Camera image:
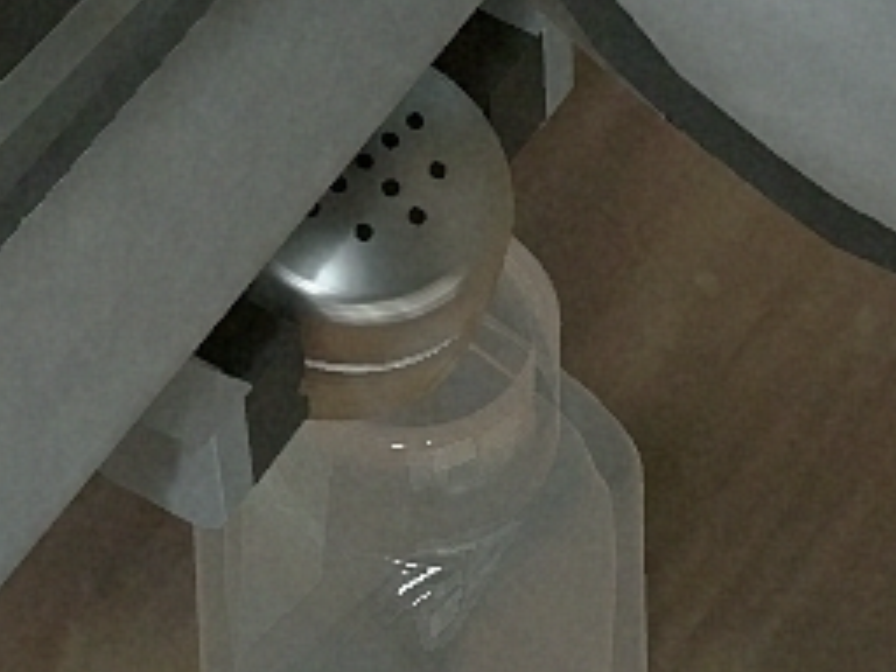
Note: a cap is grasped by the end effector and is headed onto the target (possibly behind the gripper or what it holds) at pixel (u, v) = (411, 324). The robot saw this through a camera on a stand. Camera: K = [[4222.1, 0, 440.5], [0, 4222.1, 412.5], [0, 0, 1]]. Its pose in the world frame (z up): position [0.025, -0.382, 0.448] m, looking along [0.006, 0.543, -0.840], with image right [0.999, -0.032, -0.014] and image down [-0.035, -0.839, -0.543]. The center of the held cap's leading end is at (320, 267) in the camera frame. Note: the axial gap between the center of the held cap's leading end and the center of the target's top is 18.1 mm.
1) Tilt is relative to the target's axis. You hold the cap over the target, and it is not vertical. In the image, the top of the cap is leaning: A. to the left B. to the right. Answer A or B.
B
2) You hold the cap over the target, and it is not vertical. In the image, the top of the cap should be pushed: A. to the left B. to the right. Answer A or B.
A
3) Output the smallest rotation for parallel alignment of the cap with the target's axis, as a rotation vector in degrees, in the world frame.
[-9, -12, 0]
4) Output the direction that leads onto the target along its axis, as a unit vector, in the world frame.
[0.00, 0.00, -1.00]
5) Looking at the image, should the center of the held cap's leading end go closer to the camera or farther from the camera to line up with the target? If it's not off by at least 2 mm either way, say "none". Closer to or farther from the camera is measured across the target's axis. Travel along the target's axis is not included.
Farther
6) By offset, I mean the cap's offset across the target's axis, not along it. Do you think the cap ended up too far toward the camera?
Yes
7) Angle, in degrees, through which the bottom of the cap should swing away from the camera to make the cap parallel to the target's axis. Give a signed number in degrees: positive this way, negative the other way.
-9
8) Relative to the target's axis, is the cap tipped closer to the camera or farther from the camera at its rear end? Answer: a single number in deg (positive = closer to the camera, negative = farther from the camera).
9
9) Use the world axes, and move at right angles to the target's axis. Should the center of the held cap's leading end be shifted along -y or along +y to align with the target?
+y
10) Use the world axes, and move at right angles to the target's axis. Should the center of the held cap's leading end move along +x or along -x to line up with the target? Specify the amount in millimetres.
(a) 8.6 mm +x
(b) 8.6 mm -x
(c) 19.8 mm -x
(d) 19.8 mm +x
a
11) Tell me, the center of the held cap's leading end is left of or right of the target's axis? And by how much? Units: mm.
8.7 mm left
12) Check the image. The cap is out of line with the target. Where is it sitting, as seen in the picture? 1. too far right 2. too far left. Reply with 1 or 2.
2
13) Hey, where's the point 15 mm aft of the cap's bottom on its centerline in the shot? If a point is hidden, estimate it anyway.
(349, 197)
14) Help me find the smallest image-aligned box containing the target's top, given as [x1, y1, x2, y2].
[263, 204, 559, 449]
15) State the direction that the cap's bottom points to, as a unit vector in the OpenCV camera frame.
[-0.20, 0.40, 0.89]
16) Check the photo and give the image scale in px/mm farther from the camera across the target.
8.2
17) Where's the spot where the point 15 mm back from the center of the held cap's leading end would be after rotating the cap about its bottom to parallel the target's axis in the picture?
(314, 176)
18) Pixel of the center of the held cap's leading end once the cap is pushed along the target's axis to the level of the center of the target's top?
(327, 370)
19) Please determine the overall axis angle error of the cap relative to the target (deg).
15
